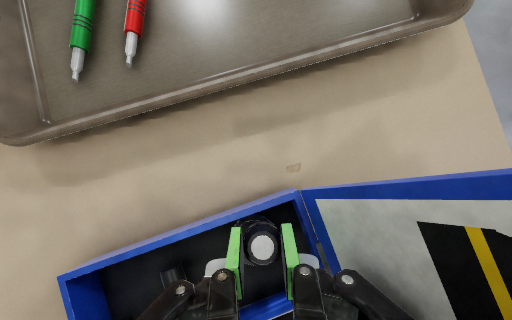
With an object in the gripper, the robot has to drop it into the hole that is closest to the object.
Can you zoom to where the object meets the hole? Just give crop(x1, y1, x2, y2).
crop(210, 170, 320, 280)
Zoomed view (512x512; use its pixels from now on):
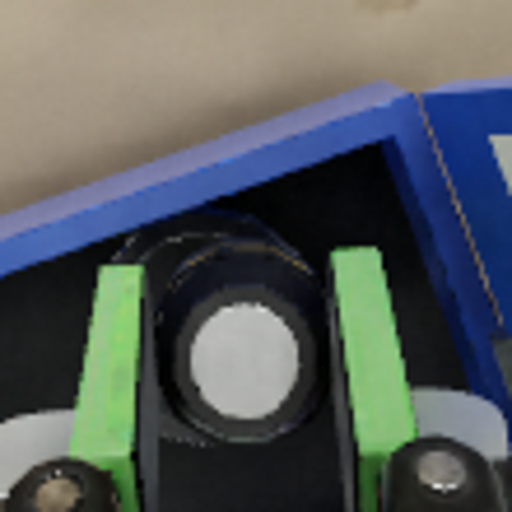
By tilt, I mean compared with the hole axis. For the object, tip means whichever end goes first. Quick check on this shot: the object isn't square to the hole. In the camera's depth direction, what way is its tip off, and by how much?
Away from the camera, 5.8°
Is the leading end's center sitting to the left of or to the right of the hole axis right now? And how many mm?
6.5 mm right
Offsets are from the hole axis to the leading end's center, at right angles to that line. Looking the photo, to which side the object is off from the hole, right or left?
Right
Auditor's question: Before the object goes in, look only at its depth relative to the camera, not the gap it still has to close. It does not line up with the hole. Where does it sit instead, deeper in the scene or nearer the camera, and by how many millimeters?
Nearer the camera, 2.6 mm
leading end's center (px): (244, 326)
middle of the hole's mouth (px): (205, 328)
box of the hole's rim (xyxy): [113, 233, 297, 423]
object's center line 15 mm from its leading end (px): (244, 346)
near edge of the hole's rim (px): (212, 233)
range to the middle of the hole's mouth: 18.0 cm
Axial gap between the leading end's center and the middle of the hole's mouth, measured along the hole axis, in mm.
Unclear from this far: roughly 0 to 19 mm. A closer look would help.
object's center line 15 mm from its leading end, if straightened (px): (244, 356)
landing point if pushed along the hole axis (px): (244, 316)
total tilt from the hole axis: 5.8°
